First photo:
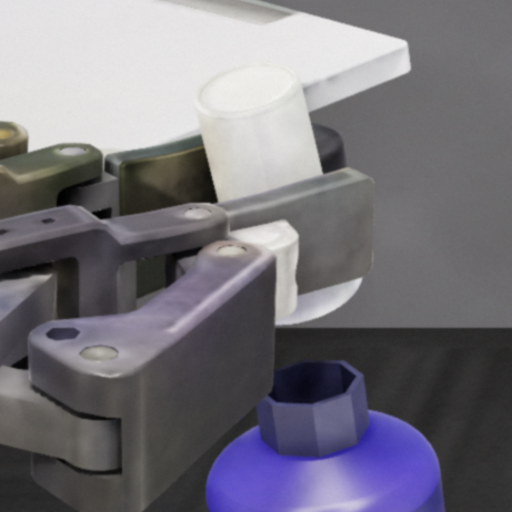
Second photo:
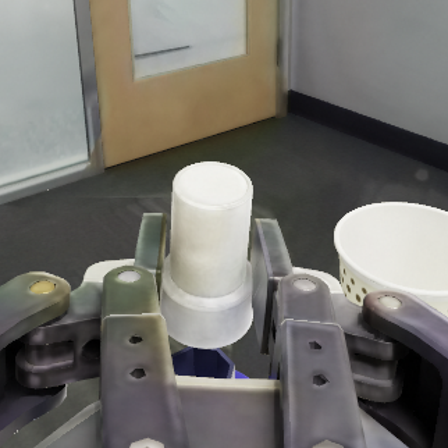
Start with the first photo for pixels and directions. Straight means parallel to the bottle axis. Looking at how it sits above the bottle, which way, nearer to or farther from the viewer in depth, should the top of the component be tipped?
Away from the viewer

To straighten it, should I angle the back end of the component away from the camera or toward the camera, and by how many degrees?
Away from the camera, 8 degrees

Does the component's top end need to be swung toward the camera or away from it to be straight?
The top end needs to be swung away from the camera.

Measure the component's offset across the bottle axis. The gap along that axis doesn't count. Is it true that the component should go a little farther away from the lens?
Yes

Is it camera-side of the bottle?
Yes.

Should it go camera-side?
No.

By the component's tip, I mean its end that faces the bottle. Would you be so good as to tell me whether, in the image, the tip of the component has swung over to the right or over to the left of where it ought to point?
It has swung 5° over to the right.

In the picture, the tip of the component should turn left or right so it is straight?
left

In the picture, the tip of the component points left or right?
right
